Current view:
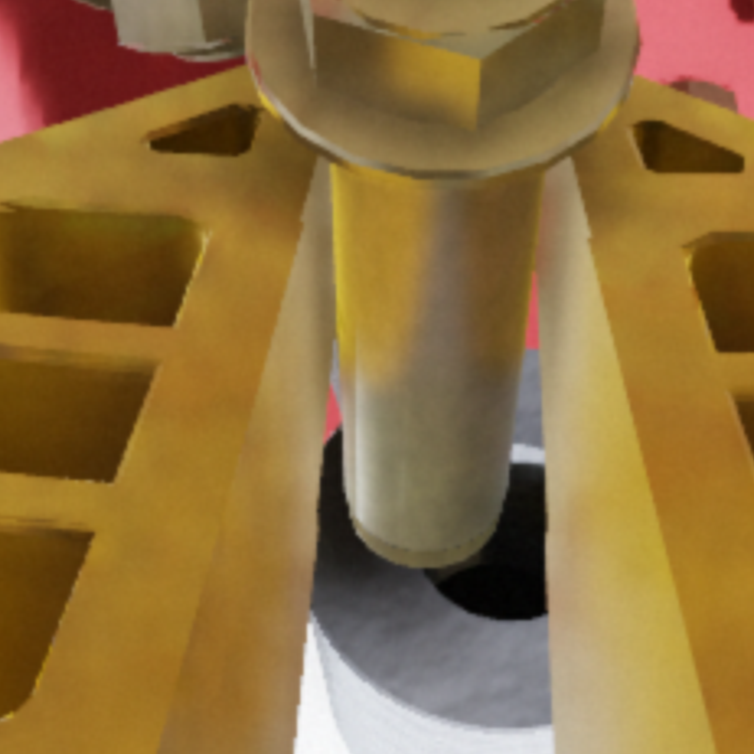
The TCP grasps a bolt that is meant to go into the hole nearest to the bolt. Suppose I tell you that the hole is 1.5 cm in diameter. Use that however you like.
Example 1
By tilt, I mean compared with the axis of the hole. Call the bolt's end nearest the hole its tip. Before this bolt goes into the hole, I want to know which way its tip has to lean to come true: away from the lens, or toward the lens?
Away from the lens
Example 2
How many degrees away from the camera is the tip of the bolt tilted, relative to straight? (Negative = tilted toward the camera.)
-8°
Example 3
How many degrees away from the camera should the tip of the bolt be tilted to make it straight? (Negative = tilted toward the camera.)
8°
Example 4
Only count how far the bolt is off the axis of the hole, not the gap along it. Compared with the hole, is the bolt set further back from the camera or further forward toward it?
Further forward
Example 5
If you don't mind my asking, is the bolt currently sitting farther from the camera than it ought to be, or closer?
closer
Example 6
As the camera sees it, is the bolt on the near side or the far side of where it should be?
the near side
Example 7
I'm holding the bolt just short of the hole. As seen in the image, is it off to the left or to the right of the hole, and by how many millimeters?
To the left, 6.5 mm
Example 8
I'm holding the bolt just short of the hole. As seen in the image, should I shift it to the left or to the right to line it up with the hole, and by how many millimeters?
To the right, 6.5 mm
